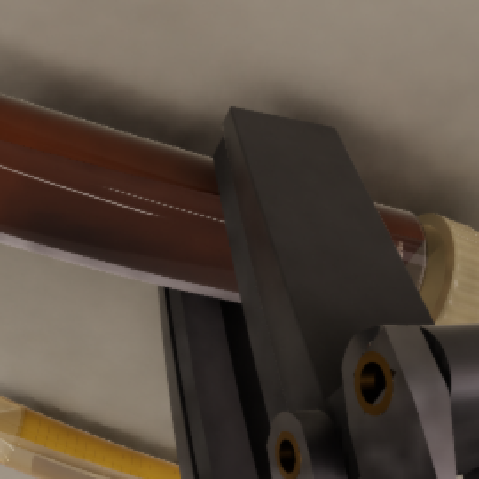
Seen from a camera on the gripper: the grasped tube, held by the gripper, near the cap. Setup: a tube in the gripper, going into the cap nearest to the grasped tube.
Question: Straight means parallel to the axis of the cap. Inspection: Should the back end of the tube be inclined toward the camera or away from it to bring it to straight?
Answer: The back end should be inclined 3° away from the camera.
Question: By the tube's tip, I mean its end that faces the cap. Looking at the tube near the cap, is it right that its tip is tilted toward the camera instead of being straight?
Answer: No
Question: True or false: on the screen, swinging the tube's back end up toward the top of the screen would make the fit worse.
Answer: False
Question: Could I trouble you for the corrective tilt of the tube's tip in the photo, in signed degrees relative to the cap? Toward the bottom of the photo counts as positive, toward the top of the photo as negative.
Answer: +6°
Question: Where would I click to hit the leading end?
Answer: [393, 269]
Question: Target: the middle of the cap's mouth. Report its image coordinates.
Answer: [409, 282]
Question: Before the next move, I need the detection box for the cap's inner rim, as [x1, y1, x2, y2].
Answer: [377, 225, 446, 341]
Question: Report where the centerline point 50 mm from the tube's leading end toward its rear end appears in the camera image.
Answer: [179, 220]
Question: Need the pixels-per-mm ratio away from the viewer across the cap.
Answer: 2.1
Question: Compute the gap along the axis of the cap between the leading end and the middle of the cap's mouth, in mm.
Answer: 4.9 mm
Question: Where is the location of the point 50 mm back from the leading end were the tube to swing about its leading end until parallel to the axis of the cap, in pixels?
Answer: [184, 196]
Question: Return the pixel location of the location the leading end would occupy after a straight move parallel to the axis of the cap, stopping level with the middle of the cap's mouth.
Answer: [410, 274]
